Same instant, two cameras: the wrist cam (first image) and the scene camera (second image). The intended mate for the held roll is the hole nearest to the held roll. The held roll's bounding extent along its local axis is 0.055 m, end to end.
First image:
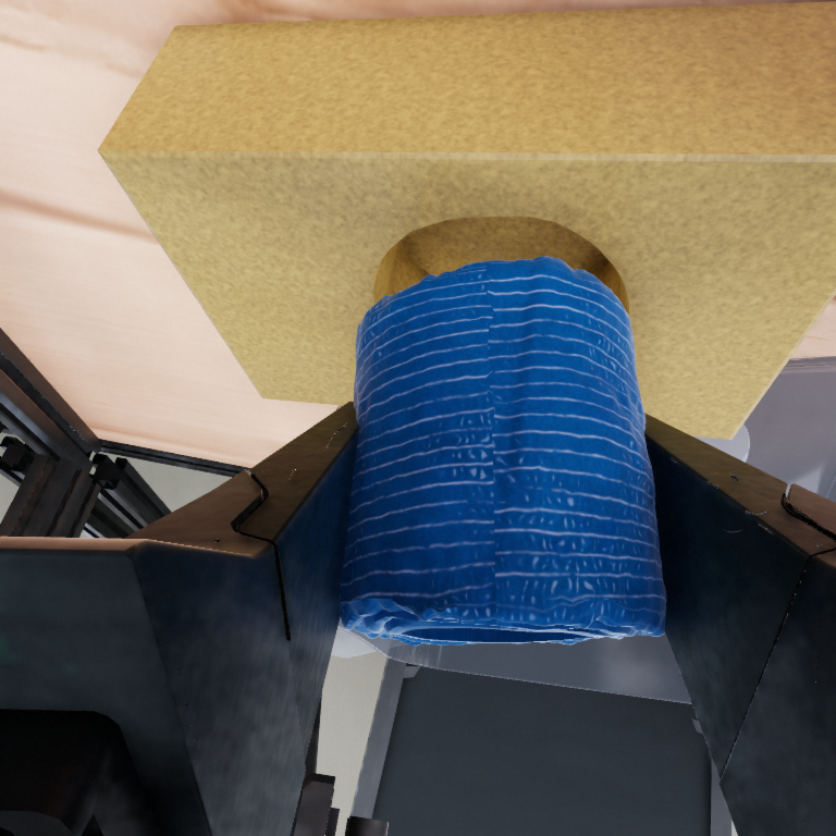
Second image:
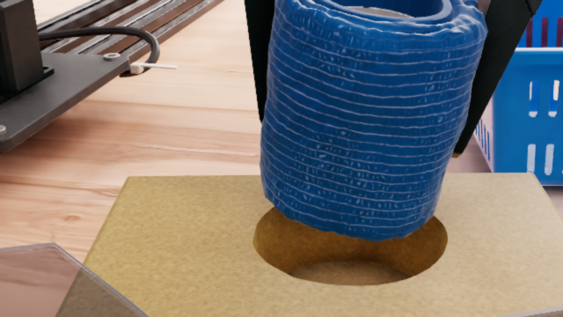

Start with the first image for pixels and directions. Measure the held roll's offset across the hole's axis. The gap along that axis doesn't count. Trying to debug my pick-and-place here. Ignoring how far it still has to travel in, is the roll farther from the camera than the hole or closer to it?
Closer
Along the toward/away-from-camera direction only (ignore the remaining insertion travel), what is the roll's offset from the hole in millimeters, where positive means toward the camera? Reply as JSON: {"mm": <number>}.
{"mm": 6.1}
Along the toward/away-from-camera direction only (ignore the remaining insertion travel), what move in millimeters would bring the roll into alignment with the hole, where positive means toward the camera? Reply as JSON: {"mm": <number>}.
{"mm": -6.1}
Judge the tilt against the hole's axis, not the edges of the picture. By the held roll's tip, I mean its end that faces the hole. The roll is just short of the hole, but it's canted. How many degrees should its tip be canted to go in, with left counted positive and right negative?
-8°
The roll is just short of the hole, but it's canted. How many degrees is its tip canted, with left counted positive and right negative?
+8°
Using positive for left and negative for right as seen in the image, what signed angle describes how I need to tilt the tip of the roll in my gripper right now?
-8°
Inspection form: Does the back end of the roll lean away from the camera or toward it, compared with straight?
The back end leans 6° away from the camera.
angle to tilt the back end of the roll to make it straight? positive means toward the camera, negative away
+6°
